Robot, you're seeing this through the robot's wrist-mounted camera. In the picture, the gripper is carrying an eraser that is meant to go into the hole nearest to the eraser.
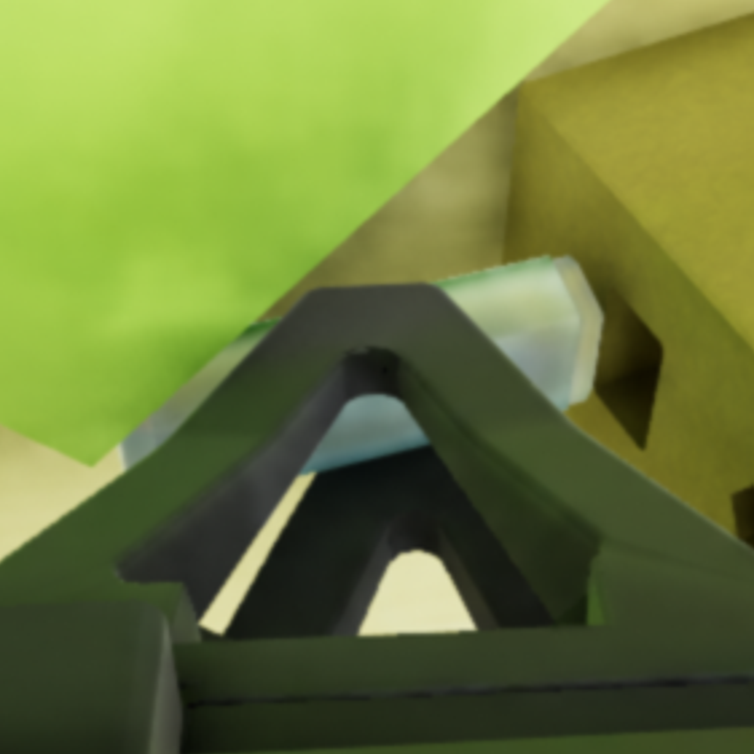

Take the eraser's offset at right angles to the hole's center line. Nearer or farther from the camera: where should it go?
nearer
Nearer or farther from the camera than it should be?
farther
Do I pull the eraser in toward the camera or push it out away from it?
Pull it in toward the camera, 1.9 mm.
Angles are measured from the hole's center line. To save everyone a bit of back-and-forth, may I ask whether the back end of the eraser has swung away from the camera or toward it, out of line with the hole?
Away
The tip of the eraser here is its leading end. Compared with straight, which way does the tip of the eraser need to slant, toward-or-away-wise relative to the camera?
Away from the camera
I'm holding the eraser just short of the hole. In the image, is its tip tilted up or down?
Down
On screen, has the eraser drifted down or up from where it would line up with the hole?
Up
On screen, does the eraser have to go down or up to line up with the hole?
Down
